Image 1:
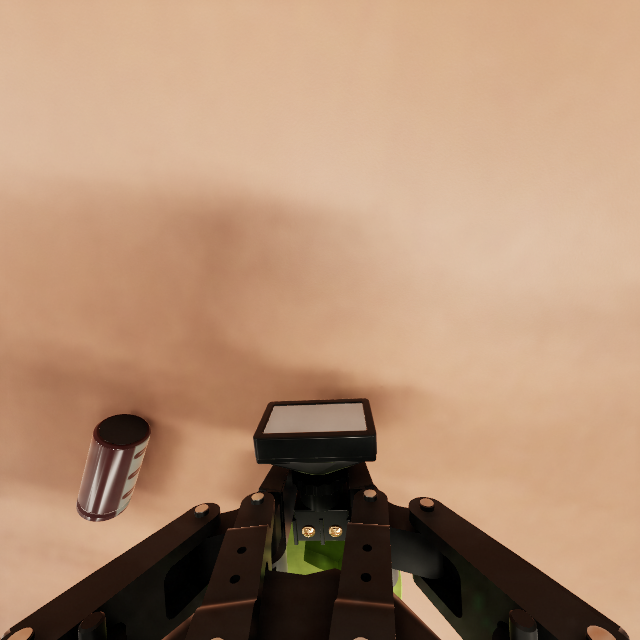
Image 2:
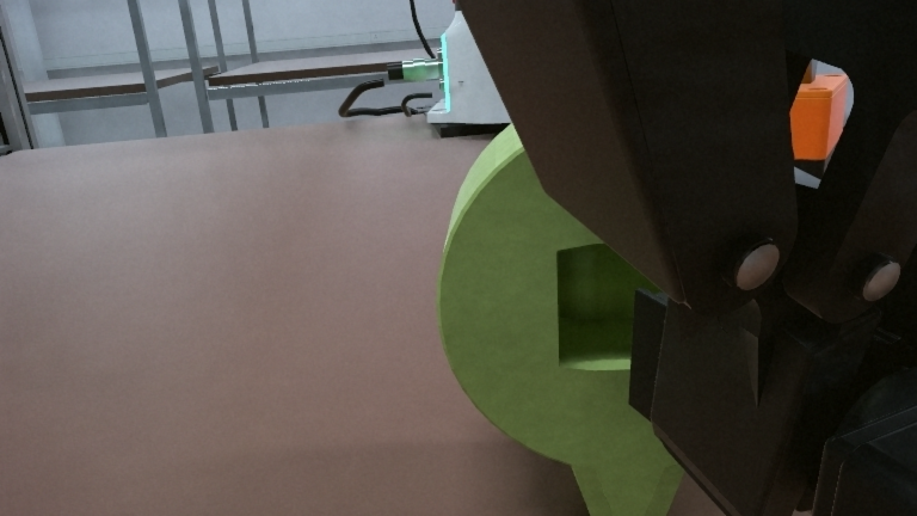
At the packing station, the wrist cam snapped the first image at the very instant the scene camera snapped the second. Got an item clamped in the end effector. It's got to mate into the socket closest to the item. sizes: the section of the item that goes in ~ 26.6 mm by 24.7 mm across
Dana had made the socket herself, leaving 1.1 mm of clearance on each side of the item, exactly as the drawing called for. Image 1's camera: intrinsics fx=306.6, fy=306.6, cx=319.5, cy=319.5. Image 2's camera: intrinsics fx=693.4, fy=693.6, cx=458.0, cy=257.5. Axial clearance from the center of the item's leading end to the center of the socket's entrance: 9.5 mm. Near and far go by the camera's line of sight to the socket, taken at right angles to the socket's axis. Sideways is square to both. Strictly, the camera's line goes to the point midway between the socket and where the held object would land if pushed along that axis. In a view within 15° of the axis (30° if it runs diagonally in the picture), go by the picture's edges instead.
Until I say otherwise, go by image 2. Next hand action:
Tilt the item's back end 22.2° to the left and 16.2° toward the viewer, pivoting on its leading end. Move the item 7 mm to the left and 5 mm toward the viewer. Then push it straight in.
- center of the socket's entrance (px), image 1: (332, 544)
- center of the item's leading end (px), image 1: (324, 523)
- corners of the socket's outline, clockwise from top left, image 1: (308, 511), (356, 529), (360, 583), (303, 562)
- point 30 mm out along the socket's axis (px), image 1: (357, 502)
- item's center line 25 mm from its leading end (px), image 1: (320, 480)
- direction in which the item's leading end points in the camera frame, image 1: [0.06, 0.98, 0.21]
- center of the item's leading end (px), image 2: (690, 331)
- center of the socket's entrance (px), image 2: (632, 307)
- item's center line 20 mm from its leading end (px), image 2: (779, 384)
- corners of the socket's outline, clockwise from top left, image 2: (556, 245), (710, 238), (704, 366), (559, 371)
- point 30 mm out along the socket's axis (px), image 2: (667, 384)
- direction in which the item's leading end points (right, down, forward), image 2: [-0.41, -0.32, 0.85]
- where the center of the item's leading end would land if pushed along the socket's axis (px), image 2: (677, 310)
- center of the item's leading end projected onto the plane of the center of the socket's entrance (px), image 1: (316, 537)

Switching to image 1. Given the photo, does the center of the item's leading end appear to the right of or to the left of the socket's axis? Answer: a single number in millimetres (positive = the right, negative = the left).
-8

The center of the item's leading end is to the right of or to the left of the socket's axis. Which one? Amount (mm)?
8 mm left
